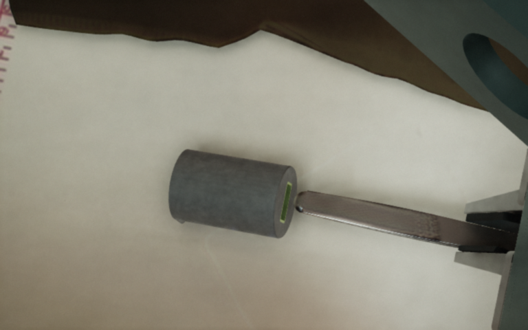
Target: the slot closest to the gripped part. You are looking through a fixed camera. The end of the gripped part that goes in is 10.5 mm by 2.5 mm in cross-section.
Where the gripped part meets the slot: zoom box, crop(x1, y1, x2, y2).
crop(260, 140, 390, 270)
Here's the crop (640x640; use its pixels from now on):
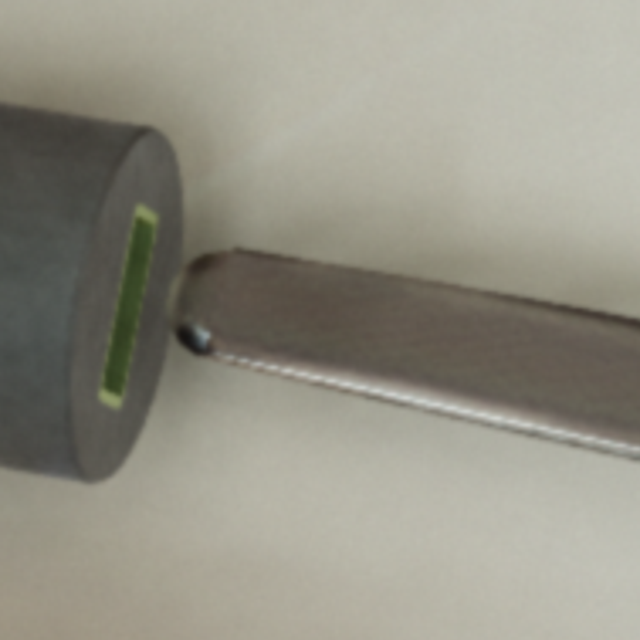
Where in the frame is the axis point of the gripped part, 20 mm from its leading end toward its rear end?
(398, 338)
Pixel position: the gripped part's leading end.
(167, 294)
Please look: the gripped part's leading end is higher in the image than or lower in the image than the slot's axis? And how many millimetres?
1.6 mm higher
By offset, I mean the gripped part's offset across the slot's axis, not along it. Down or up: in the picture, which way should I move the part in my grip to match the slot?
down
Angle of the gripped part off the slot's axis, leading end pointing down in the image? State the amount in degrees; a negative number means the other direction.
-1
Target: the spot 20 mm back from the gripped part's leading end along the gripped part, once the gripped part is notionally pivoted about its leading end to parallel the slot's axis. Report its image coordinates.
(399, 334)
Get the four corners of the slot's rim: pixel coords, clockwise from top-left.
(135, 214), (155, 225), (121, 398), (101, 388)
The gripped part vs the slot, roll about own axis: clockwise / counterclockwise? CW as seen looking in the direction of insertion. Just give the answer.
clockwise
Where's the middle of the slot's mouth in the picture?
(128, 306)
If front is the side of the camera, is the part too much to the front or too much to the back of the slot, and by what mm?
Too much to the back, 2.0 mm.
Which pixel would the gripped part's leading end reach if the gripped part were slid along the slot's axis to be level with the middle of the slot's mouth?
(138, 289)
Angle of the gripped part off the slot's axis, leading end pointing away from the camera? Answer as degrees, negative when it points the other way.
0
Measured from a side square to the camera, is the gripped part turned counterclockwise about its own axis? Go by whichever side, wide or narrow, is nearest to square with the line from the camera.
no
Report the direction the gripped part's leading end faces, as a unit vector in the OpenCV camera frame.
[-0.94, -0.17, 0.30]
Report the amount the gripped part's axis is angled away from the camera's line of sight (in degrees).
74
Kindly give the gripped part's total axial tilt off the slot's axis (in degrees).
1
